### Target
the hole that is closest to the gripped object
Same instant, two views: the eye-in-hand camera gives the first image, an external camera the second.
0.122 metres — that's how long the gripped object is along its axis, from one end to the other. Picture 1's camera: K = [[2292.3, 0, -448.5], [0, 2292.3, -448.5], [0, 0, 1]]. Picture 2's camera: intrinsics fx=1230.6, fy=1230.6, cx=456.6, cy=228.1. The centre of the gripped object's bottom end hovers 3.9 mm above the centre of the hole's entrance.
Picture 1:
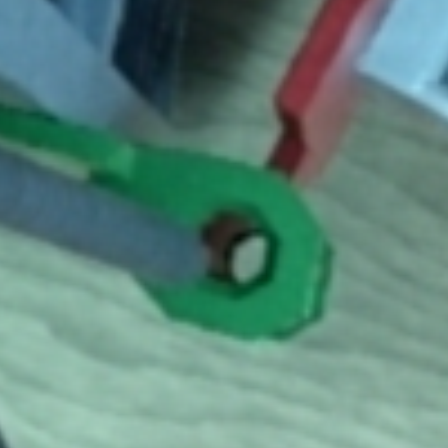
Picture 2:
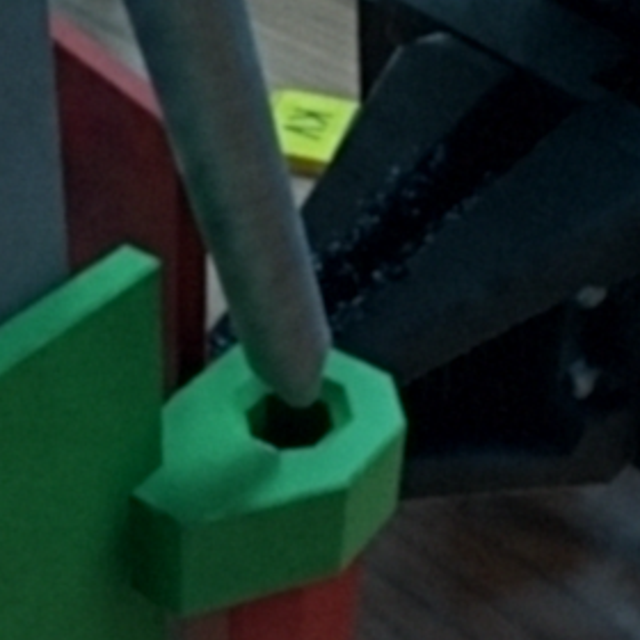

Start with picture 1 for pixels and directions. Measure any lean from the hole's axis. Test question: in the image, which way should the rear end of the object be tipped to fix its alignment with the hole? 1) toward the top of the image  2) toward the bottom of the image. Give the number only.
2
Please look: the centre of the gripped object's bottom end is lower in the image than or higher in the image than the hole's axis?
Lower
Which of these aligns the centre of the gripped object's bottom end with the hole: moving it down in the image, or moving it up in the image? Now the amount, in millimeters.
1.7 mm up
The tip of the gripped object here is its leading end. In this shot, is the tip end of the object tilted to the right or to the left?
It's tilted to the right.
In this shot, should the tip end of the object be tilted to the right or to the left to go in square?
It should be tilted to the left.
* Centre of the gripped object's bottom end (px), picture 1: [197, 263]
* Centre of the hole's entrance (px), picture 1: [227, 246]
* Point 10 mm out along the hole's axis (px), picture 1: [221, 242]
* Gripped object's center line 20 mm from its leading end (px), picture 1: [111, 230]
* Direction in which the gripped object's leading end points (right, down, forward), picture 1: [0.58, 0.37, 0.72]
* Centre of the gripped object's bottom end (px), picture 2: [301, 396]
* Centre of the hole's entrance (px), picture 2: [290, 407]
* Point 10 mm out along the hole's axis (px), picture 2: [296, 305]
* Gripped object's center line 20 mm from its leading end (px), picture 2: [248, 214]
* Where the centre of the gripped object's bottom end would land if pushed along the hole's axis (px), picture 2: [299, 435]
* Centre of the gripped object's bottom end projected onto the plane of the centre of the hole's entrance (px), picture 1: [200, 264]
